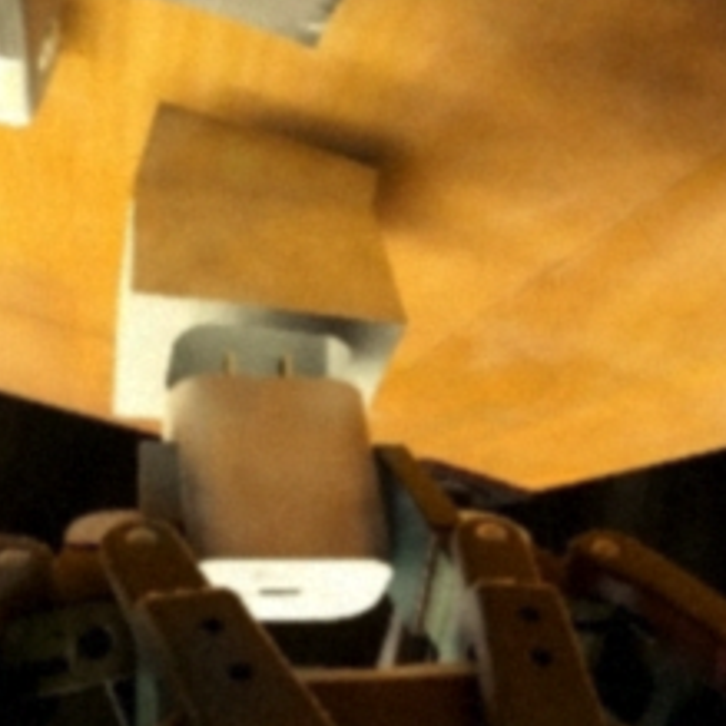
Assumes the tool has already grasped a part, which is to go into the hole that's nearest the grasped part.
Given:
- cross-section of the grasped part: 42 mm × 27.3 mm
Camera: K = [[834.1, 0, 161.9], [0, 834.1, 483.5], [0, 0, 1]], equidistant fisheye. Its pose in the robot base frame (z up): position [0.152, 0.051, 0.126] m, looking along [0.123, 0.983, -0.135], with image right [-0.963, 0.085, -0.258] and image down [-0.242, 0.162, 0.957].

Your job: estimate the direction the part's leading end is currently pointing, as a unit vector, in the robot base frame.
[0.29, 0.37, -0.88]

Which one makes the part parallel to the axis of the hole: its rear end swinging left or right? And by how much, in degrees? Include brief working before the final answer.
Leading end at (255, 357)
50 mm back along its center line: (276, 556)
If it were straight, that would be at (275, 545)
The difference has a component of 0.1 px left
At about 5.23 px/mm, that's 0.1 / 5.23 = 0.0 mm
Its rear end leans asin(0.0 / 50) = 0° that way
=> 0 degrees

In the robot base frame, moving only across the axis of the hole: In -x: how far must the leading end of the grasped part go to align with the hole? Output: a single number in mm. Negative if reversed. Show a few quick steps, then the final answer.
Move right ≈ 0.2 mm, along [-0.94, -0.06, -0.33]
Move away from the camera ≈ 9.2 mm, along [-0.20, 0.89, 0.41]
x: 0.2 × -0.94 + 9.2 × -0.2 = -2.0 mm
=> +2.0

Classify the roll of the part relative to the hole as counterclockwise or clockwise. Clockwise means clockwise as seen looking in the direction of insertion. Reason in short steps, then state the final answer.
Across its leading end, its midline runs from (224, 356) to (286, 358)
Matched to the hole, that would run from (224, 354) to (285, 359)
So it's rolled about 4° counterclockwise
=> counterclockwise

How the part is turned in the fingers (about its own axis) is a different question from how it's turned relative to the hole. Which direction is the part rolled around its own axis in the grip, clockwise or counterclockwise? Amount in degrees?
clockwise, 1 degree

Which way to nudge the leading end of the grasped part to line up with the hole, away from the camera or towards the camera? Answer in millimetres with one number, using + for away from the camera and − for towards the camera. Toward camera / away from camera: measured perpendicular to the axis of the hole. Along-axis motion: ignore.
+9.2

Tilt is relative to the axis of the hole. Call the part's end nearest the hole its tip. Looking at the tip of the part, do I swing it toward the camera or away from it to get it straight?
Away

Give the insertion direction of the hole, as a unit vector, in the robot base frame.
[0.27, 0.46, -0.85]

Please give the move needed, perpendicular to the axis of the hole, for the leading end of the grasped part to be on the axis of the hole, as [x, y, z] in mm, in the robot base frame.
[-2.0, 8.2, 3.7]

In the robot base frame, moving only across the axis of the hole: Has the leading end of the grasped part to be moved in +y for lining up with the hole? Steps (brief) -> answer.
Move right ≈ 0.2 mm, along [-0.94, -0.06, -0.33]
Move away from the camera ≈ 9.2 mm, along [-0.20, 0.89, 0.41]
y: 0.2 × -0.06 + 9.2 × 0.89 = 8.2 mm
=> yes
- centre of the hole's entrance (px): (258, 372)
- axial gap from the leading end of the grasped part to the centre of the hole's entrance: 4.1 mm
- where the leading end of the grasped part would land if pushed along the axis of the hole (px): (254, 344)
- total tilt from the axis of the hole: 5 degrees
